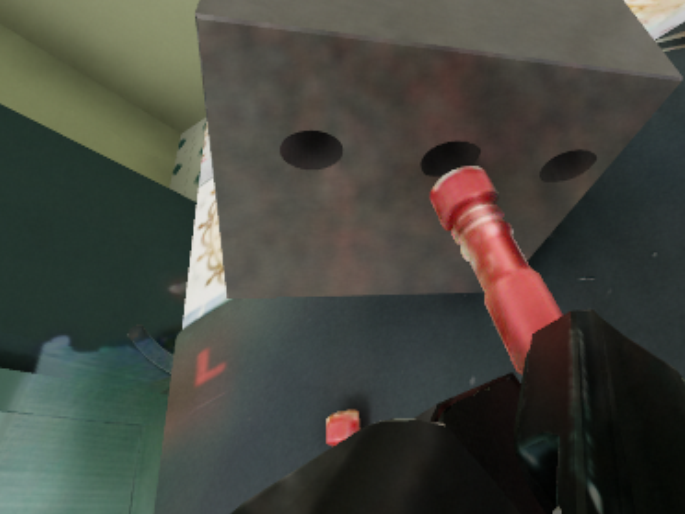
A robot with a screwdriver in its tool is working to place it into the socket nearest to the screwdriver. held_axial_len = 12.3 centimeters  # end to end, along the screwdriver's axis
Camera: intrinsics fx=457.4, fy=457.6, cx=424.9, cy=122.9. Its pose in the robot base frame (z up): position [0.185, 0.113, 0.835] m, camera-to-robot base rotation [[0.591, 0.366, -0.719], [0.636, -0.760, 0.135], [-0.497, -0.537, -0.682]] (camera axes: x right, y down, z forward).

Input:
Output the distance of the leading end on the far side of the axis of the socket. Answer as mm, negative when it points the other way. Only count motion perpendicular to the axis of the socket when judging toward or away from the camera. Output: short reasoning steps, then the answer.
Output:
Leading end at (455, 181), socket at (450, 159)
Gap along the axis ≈ 7.5 mm
Pushed straight in, it lands at (450, 158)
Its miss has a component of 0.6 px towards the camera
Scale that way ≈ 2.26 px/mm
Offset = 0.6 / 2.26 = 0.3 mm
Answer: -0.3

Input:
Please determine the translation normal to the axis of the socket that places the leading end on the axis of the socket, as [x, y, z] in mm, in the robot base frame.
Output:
[-0.1, -0.1, -0.2]

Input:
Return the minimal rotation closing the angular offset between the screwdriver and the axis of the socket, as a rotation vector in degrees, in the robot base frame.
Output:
[-3, -5, -12]

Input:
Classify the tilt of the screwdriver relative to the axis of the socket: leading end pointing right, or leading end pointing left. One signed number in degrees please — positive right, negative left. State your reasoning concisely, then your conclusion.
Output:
Leading end at (455, 181)
30 mm back along its center line: (510, 288)
If it were straight, that would be at (479, 297)
The difference has a component of 32.3 px right
At about 4.69 px/mm, that's 32.3 / 4.69 = 6.9 mm
Its tail end leans asin(6.9 / 30) = 13° that way, so its leading end points left
Answer: -13

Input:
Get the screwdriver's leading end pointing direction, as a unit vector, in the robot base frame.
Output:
[-0.92, 0.37, 0.10]
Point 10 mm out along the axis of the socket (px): (456, 190)
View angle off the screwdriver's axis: 58°
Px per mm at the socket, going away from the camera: 2.3
